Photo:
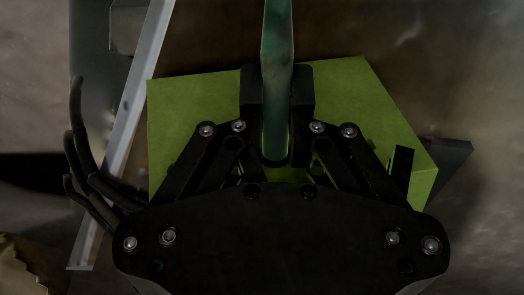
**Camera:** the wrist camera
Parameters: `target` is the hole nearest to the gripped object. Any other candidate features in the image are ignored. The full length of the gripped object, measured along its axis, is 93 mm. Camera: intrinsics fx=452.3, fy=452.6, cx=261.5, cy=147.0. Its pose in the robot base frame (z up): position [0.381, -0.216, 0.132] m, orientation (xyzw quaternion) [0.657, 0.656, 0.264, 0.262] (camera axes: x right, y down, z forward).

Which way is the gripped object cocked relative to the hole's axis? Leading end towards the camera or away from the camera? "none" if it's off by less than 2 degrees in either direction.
Towards
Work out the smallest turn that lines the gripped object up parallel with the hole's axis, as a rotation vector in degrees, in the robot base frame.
[0, 5, 0]
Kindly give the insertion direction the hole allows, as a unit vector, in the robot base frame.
[1.00, 0.00, 0.00]
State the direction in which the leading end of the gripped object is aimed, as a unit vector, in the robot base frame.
[1.00, 0.00, 0.09]
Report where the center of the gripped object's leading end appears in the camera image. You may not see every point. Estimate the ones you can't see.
[274, 155]
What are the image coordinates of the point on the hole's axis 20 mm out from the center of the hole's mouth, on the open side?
[275, 119]
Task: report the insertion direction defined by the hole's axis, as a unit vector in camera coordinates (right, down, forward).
[0.00, 0.72, 0.69]
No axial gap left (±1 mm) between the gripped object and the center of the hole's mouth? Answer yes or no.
Yes
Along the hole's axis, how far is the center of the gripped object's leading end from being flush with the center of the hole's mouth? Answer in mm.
0.7 mm
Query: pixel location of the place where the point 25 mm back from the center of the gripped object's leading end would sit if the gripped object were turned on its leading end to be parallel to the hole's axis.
[276, 105]
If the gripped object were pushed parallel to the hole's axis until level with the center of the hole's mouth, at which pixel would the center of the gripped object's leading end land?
[274, 156]
